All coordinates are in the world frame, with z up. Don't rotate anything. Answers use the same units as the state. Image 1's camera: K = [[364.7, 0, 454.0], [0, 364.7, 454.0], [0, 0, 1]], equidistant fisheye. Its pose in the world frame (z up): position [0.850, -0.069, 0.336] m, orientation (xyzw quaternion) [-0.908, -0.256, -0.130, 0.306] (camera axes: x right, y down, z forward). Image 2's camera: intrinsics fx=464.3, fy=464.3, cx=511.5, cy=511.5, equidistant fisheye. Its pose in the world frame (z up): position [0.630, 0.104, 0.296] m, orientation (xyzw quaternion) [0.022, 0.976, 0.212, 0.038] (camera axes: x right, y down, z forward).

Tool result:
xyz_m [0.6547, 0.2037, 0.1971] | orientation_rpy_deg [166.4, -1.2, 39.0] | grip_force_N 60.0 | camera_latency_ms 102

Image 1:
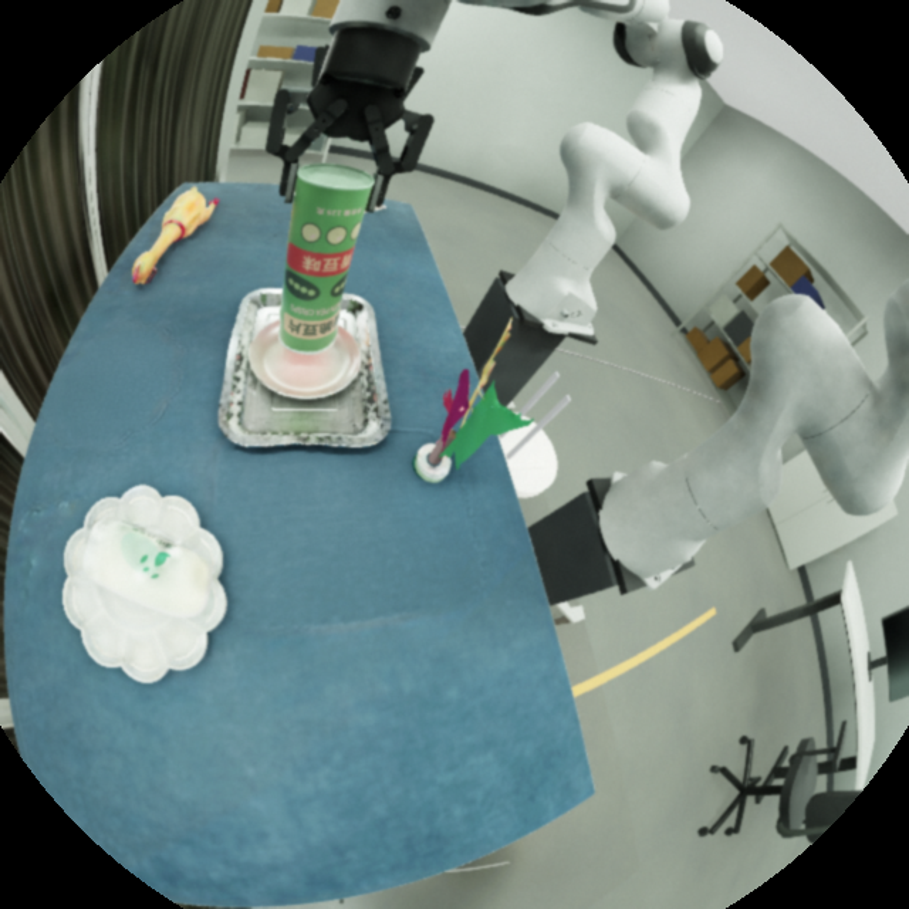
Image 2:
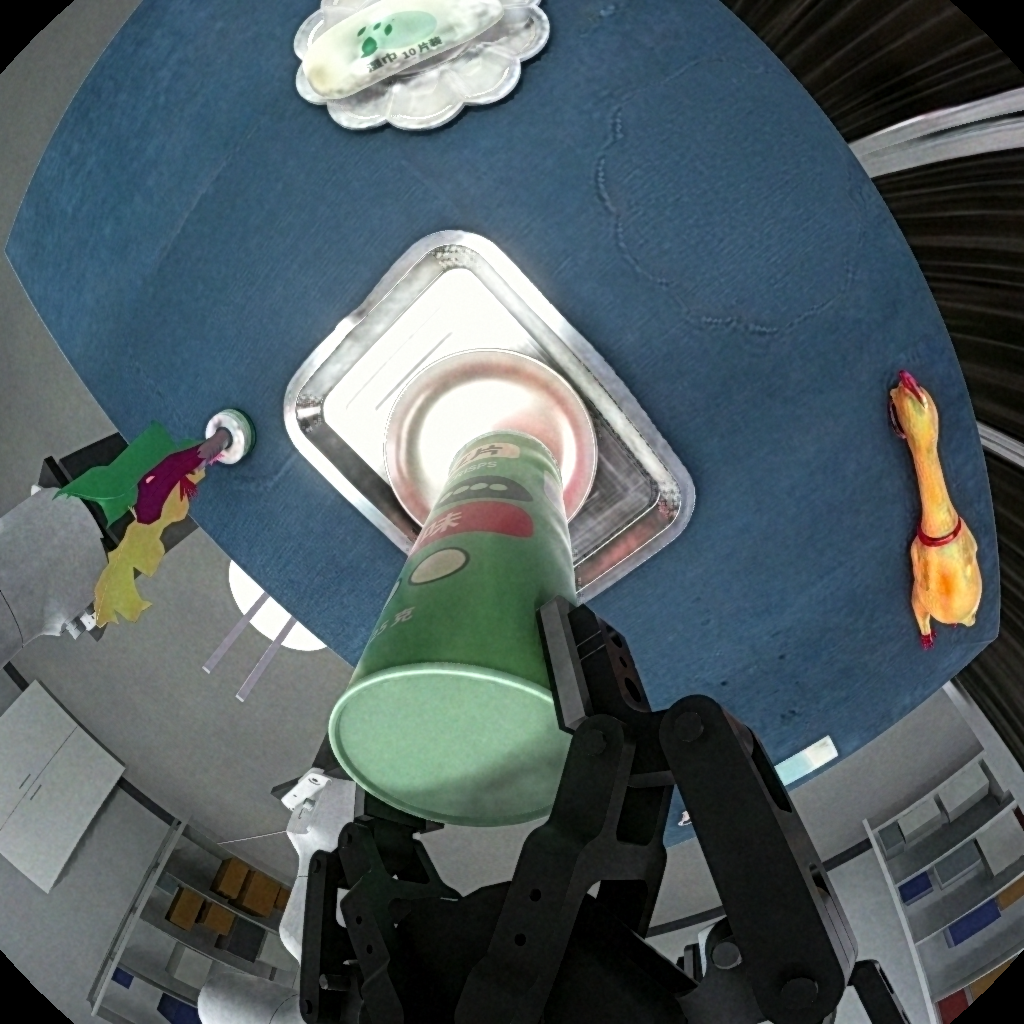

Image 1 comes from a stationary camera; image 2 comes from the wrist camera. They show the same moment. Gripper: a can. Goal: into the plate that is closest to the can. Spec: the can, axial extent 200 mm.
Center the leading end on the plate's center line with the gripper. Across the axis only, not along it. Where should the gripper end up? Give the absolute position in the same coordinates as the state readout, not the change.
[0.6660, 0.1894, 0.1971]
